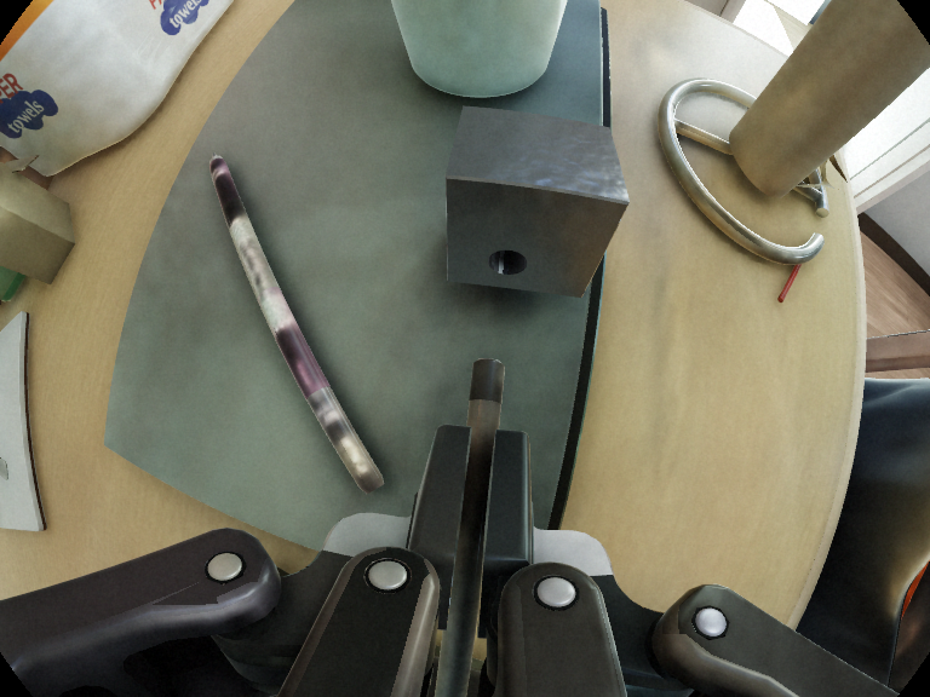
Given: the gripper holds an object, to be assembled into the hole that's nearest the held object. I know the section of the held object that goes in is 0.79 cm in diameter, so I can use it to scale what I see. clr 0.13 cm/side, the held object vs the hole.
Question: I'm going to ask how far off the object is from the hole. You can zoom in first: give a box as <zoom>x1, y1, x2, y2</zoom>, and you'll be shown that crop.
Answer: <zoom>340, 200, 720, 580</zoom>
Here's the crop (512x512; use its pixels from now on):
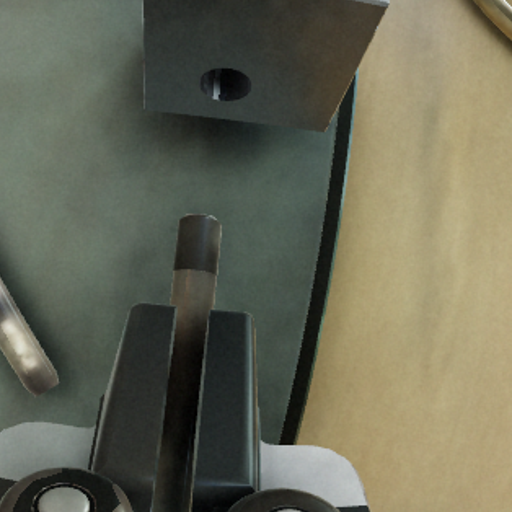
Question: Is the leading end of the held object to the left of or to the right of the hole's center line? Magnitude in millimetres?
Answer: Left, 3 mm
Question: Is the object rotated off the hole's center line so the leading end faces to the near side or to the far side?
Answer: Near side
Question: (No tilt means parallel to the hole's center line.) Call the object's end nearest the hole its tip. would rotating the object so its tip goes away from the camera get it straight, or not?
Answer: yes
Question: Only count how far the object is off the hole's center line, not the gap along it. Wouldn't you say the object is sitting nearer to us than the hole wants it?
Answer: No
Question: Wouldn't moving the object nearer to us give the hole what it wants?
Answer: Yes
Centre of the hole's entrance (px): (225, 85)
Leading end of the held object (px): (200, 218)
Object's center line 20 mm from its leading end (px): (189, 328)
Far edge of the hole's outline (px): (223, 100)
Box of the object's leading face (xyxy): [178, 211, 222, 224]
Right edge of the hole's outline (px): (251, 87)
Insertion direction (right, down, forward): [0.11, -0.90, 0.43]
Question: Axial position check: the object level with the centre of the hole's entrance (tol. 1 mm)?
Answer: No
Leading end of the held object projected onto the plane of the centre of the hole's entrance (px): (211, 96)
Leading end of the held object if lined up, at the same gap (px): (215, 209)
